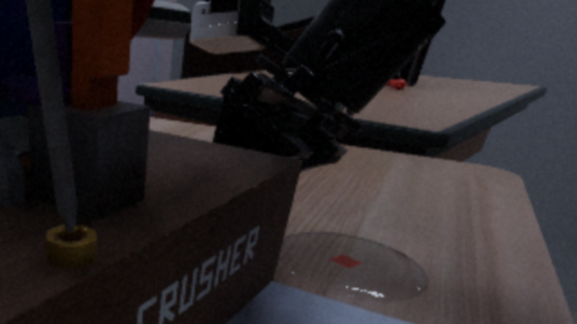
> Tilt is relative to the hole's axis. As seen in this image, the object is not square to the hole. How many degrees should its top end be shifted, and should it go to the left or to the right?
6.6 degrees, to the right
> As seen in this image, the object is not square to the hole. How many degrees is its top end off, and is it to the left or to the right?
6.6 degrees, to the left
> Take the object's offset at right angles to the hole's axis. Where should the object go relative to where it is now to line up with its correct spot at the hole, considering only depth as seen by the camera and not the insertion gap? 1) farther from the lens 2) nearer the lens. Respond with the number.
1
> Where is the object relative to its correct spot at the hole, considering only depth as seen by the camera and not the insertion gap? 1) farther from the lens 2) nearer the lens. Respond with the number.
2
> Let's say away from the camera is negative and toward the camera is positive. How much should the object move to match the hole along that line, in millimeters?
-3 mm
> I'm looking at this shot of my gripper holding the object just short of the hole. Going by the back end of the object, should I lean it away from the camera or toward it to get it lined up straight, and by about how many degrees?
Toward the camera, 5.9°
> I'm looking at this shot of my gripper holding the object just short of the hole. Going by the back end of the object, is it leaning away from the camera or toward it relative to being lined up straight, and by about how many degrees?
Away from the camera, 5.9°
